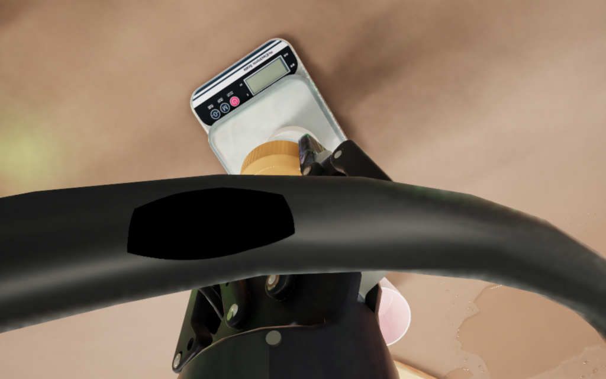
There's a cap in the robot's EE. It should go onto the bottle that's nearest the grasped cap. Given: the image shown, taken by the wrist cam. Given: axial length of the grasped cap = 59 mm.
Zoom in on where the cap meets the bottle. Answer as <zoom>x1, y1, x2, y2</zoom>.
<zoom>200, 100, 350, 250</zoom>
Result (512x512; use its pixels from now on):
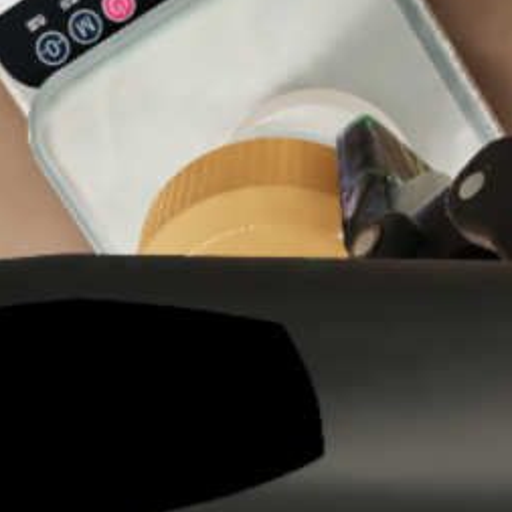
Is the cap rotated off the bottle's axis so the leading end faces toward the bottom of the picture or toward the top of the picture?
up
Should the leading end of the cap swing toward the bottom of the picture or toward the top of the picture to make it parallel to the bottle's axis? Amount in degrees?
down, 25°
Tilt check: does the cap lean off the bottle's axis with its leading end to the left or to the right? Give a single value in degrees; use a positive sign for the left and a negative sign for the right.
+2
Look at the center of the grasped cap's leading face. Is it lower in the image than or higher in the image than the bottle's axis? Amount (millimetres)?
lower, 1.0 mm
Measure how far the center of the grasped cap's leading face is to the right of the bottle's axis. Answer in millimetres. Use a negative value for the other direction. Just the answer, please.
-0.4
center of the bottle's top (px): (295, 232)
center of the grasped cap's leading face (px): (279, 262)
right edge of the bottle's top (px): (404, 232)
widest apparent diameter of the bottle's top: 217 px
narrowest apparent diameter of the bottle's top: 213 px
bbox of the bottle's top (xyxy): [187, 122, 403, 338]
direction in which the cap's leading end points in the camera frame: [-0.03, -0.57, 0.82]
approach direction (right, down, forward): [0.01, -0.17, 0.99]
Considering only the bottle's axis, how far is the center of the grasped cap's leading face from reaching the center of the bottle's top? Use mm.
Unclear from nearly end-on: roughly 38 to 66 mm. A look from the side would help.
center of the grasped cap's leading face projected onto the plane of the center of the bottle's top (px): (293, 236)
